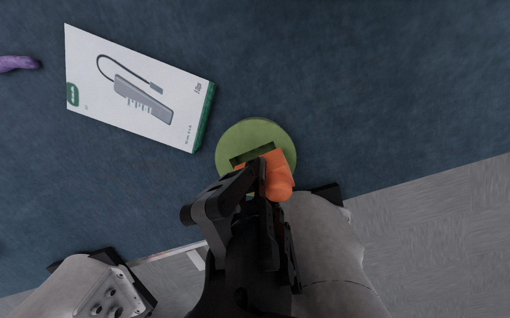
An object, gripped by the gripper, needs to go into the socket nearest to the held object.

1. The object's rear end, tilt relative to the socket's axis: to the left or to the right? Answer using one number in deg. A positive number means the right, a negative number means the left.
2
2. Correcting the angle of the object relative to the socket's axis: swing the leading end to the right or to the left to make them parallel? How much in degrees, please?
right, 2 degrees
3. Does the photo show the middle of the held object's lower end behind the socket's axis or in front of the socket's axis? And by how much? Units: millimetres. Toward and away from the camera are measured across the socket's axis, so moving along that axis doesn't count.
behind, 1 mm
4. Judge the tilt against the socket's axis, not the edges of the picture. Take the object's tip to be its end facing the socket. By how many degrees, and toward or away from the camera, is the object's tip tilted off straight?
14 degrees, toward the camera.
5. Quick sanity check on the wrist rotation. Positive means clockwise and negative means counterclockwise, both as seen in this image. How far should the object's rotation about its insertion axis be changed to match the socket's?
3°
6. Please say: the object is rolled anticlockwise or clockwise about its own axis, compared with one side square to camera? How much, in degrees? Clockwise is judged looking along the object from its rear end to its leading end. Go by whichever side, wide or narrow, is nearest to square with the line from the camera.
anticlockwise, 24 degrees
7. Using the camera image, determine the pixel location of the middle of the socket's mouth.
[255, 161]
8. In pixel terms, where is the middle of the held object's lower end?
[261, 166]
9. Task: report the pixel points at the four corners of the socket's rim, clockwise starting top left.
[228, 159], [273, 140], [282, 163], [239, 179]
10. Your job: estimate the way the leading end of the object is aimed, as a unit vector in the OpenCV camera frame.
[0.01, -0.55, 0.84]
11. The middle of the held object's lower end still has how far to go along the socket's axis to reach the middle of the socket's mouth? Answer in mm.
Unclear at this size: probably 4 to 26 mm. A closer look would help.
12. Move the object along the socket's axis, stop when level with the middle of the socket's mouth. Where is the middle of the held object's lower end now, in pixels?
[261, 162]
